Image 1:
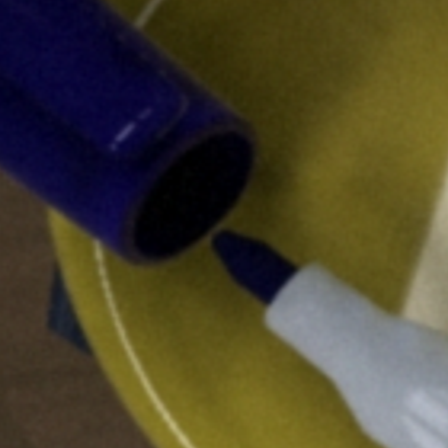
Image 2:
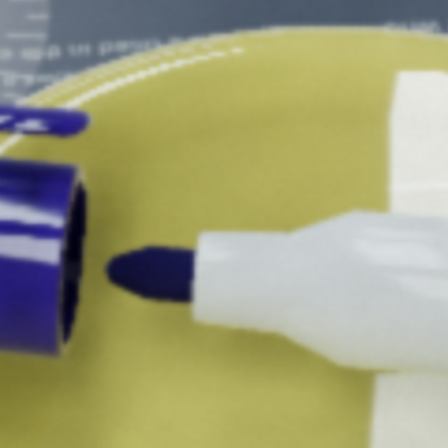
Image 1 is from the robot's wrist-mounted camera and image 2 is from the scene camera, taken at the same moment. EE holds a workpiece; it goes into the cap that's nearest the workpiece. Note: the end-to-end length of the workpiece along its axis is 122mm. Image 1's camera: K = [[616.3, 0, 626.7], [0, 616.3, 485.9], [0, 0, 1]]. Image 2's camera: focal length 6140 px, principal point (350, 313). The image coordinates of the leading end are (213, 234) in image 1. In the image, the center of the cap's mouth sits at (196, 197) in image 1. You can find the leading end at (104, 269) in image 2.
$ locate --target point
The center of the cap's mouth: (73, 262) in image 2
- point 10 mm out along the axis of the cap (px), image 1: (302, 280)
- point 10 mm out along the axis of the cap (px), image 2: (196, 274)

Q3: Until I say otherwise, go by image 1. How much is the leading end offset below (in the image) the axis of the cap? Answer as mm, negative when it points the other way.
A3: 1.6
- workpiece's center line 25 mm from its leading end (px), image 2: (416, 293)
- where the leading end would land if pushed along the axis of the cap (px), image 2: (70, 265)

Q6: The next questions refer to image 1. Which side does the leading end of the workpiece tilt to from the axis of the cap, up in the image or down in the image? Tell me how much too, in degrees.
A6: down, 1°
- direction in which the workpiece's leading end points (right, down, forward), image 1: [-0.74, -0.60, -0.30]
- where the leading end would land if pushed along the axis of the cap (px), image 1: (183, 210)

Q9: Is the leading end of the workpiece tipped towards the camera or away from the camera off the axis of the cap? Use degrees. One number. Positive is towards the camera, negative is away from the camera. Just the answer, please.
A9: -1
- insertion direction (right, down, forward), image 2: [-0.99, -0.10, 0.07]

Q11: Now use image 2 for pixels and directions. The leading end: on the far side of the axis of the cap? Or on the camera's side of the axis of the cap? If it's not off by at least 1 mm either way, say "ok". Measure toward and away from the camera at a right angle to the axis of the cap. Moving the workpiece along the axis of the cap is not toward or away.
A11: camera's side

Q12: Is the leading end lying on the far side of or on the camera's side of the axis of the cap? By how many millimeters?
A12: camera's side, 1.6 mm
